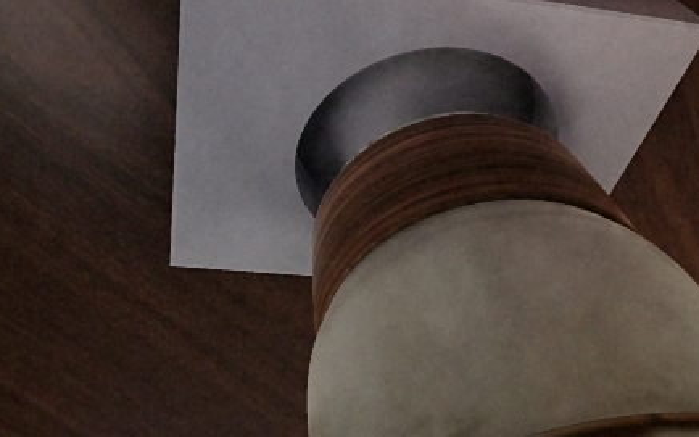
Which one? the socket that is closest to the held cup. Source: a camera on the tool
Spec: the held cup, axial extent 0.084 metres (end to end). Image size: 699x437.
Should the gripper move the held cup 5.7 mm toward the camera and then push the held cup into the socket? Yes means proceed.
No. Swing the held cup's tail end 8° away from the camera, pivoting on its leading end. Then make that move, and guide it straight in.
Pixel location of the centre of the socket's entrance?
[426, 164]
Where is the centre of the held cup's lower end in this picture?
[446, 223]
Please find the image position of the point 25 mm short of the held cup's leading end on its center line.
[473, 295]
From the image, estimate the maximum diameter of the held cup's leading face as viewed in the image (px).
257
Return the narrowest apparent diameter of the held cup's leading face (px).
201
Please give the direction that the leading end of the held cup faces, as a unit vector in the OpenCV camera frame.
[-0.04, -0.45, 0.89]
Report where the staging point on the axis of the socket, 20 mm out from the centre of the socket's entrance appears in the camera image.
[443, 216]
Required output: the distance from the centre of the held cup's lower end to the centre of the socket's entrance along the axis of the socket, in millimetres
17.3
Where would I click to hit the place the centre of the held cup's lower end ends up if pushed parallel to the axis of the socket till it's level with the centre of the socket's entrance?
[431, 178]
